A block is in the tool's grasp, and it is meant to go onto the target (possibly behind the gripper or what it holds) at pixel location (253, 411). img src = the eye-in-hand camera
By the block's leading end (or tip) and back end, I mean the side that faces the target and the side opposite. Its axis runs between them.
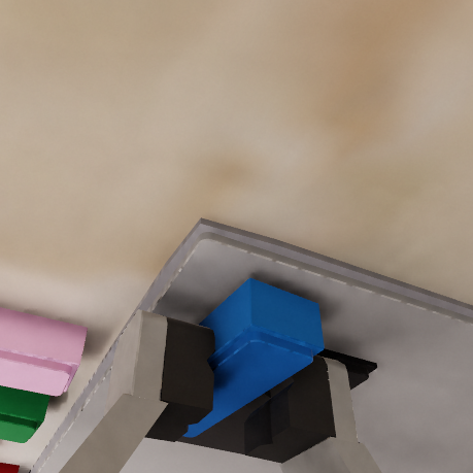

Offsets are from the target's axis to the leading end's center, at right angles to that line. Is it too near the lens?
Yes
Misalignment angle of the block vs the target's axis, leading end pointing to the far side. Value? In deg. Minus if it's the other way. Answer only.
0
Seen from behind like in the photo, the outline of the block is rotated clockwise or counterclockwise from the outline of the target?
clockwise
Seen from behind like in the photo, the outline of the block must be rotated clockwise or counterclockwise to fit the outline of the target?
counterclockwise
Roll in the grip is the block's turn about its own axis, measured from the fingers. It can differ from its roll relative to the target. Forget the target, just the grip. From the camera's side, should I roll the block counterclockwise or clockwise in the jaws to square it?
counterclockwise
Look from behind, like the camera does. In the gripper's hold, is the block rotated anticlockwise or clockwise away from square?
It's rotated clockwise by 6 degrees.
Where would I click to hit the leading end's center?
(219, 345)
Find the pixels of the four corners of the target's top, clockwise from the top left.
(158, 438), (258, 346), (373, 376), (249, 456)
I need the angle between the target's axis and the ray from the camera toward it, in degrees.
67
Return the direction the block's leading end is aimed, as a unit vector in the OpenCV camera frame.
[0.02, -0.75, 0.67]
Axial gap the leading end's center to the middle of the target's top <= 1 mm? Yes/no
Yes
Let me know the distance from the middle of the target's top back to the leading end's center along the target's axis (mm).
0.3
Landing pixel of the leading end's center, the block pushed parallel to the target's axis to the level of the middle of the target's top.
(219, 344)
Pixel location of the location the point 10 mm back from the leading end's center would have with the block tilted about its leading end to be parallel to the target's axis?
(217, 389)
